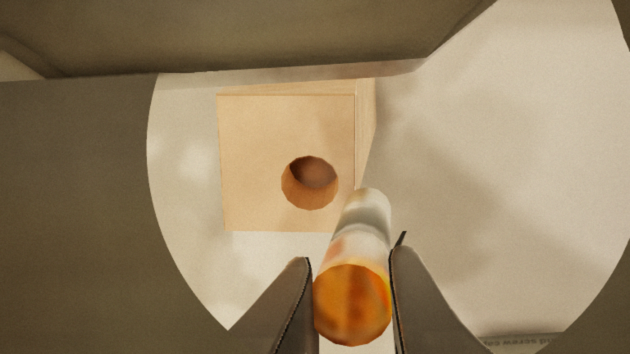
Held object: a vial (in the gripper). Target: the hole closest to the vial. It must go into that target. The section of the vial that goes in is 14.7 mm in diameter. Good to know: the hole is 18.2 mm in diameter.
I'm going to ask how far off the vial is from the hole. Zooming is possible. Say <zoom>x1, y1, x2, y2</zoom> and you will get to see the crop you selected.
<zoom>220, 40, 500, 320</zoom>
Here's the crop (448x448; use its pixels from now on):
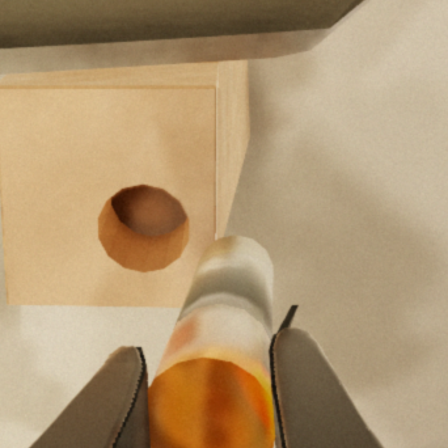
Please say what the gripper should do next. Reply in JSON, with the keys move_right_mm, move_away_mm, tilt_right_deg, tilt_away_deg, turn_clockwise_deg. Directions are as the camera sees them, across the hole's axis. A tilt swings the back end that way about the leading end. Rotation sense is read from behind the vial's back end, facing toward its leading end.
{"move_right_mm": -18.6, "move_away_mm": -5.0, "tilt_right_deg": 4, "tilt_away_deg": 8, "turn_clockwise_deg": 0}
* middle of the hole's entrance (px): [143, 229]
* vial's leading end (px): [235, 271]
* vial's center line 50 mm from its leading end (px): [221, 347]
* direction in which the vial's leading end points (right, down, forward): [0.12, -0.17, 0.98]
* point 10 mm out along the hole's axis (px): [139, 246]
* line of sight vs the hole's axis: 19°
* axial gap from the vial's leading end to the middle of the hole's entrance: 0.38 cm
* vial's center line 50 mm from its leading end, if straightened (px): [236, 395]
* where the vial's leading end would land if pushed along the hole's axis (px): [235, 264]
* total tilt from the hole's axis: 9°
